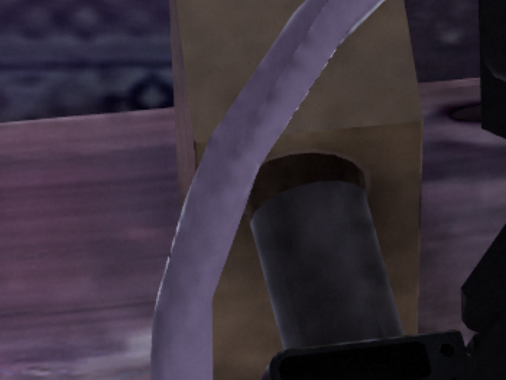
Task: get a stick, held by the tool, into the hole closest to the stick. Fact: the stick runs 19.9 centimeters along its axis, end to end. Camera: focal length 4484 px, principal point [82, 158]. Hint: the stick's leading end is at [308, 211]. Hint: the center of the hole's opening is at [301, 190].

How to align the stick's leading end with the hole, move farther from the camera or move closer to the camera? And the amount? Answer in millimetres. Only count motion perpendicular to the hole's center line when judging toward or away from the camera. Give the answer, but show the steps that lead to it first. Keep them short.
Leading end at [308, 211], hole at [301, 190]
Gap along the axis ≈ 6.2 mm
Pushed straight in, it lands at [304, 185]
Its miss has a component of 4.6 px closer to the camera
Scale that way ≈ 3.01 px/mm
Offset = 4.6 / 3.01 = 1.5 mm
Answer: 1.5 mm farther
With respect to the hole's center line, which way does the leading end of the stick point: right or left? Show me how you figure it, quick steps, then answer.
Leading end at [308, 211]
20 mm back along its center line: [333, 300]
If it were straight, that would be at [320, 295]
The difference has a component of 12.5 px right
At about 5.25 px/mm, that's 12.5 / 5.25 = 2.4 mm
Its rear end leans asin(2.4 / 20) = 7° that way, so its leading end points left
Answer: left
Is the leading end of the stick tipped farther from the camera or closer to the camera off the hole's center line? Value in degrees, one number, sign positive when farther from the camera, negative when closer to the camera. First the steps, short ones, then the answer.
If it were straight, the stick would be seen about 54° from end-on
It's seen about 63° from end-on
Its rear end leans 63 - 54 = 9° farther from the camera, so its leading end points closer to the camera
Answer: -9
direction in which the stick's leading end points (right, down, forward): [-0.22, -0.85, 0.48]
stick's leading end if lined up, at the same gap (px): [305, 216]
